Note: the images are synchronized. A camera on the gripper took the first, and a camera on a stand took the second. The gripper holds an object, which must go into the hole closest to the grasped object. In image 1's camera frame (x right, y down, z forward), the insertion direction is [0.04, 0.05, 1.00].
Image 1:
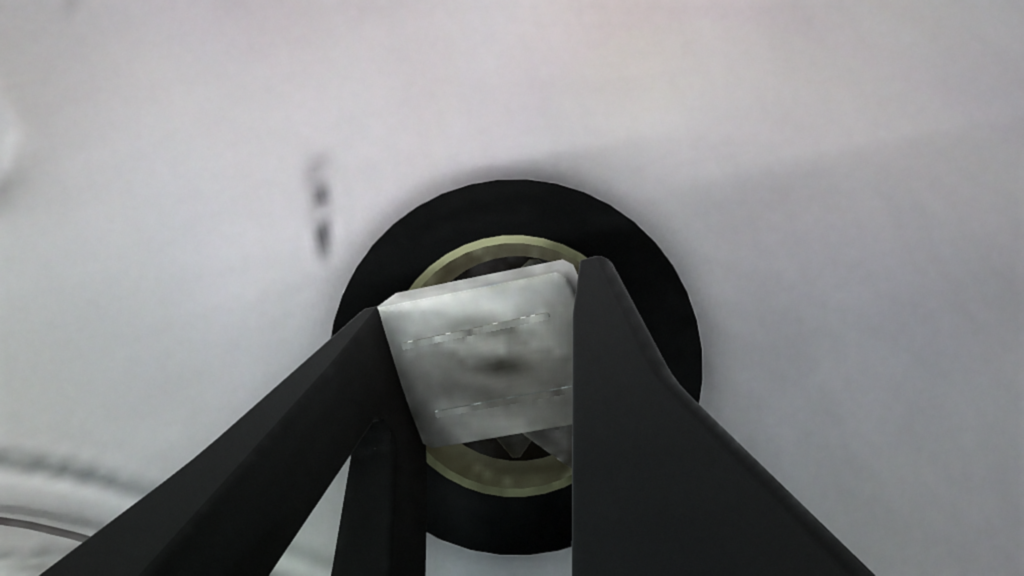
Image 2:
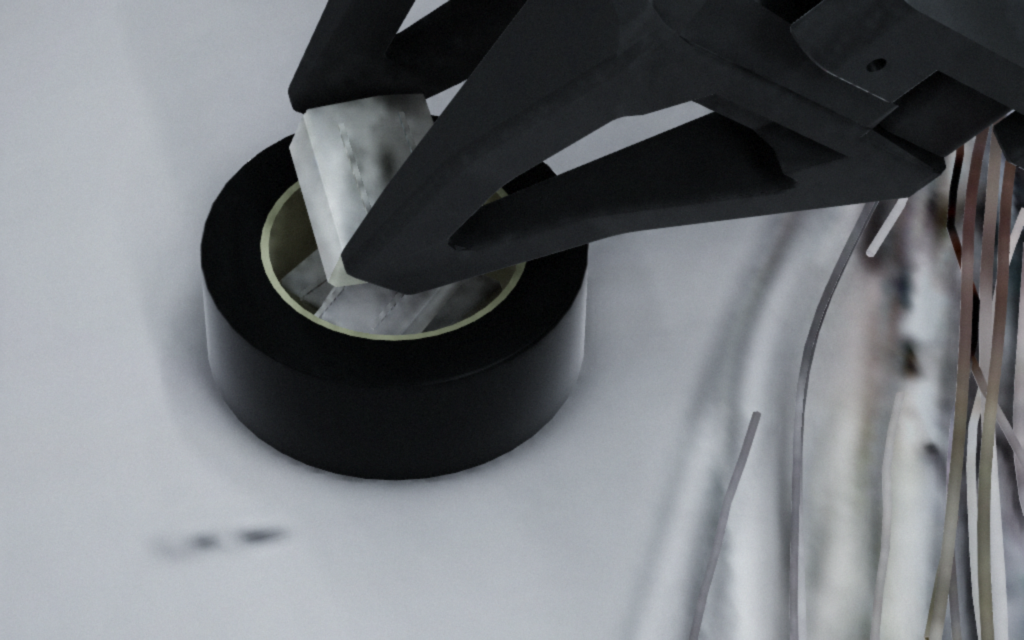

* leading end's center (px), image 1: (508, 341)
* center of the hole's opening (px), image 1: (513, 364)
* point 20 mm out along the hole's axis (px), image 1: (507, 375)
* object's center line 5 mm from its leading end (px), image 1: (501, 353)
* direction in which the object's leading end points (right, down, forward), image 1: [0.17, -0.24, 0.95]
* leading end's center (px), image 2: (368, 203)
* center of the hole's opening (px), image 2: (394, 242)
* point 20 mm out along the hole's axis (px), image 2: (393, 143)
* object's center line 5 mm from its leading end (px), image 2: (377, 183)
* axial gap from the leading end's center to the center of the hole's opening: 8.7 mm
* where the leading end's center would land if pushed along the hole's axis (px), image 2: (369, 246)
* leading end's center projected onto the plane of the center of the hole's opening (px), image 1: (510, 339)

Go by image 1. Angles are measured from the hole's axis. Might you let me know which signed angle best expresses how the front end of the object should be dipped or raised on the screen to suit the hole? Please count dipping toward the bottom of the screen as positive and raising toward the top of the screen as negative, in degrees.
+17°

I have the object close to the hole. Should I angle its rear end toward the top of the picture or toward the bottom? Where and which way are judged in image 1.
Top

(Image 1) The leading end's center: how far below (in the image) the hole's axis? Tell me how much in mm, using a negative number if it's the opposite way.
-3.8

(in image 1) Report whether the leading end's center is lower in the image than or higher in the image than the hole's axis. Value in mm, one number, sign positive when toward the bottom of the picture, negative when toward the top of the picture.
-3.8

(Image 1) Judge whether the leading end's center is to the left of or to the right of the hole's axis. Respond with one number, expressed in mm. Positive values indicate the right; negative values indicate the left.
-0.5

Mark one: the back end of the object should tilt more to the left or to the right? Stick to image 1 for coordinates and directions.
right

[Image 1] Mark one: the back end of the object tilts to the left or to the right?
left

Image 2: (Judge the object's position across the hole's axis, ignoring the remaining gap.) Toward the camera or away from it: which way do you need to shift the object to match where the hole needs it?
Away
